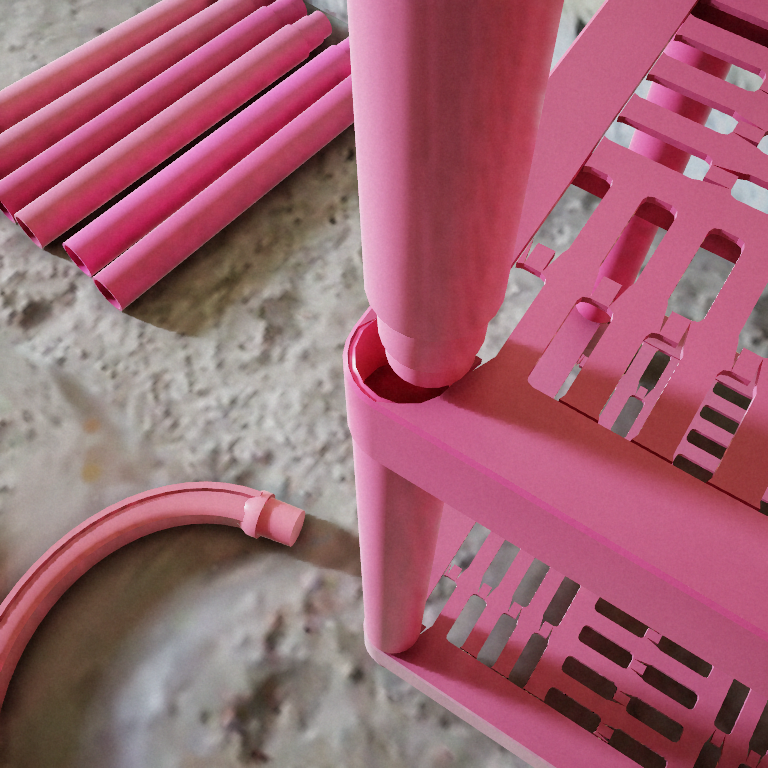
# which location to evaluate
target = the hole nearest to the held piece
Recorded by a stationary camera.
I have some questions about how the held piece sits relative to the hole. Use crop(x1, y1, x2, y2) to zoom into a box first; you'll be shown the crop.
crop(270, 90, 650, 470)
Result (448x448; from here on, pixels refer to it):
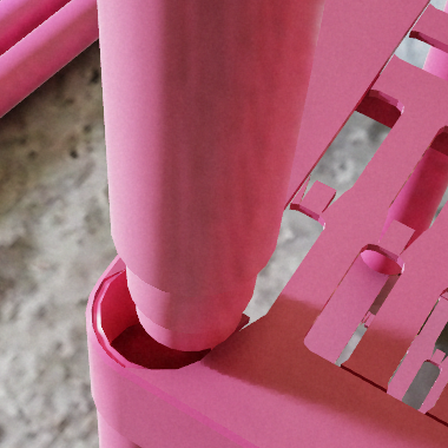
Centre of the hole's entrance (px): (163, 313)
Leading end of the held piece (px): (189, 303)
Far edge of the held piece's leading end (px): (192, 257)
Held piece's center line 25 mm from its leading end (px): (195, 221)
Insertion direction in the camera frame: [0.00, 0.45, 0.89]
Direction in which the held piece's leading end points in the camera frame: [0.01, 0.44, 0.90]

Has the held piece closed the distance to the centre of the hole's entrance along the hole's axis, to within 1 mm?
No
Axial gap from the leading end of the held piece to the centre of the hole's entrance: 3.0 mm
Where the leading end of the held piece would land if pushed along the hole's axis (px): (188, 311)

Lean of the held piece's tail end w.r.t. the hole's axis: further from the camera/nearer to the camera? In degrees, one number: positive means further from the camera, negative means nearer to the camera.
-0.7

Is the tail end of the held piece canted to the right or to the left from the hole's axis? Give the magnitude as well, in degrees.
0.9° left

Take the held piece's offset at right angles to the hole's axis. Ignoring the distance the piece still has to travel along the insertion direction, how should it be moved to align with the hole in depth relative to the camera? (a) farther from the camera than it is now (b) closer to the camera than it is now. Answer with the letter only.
b

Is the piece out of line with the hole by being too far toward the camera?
No
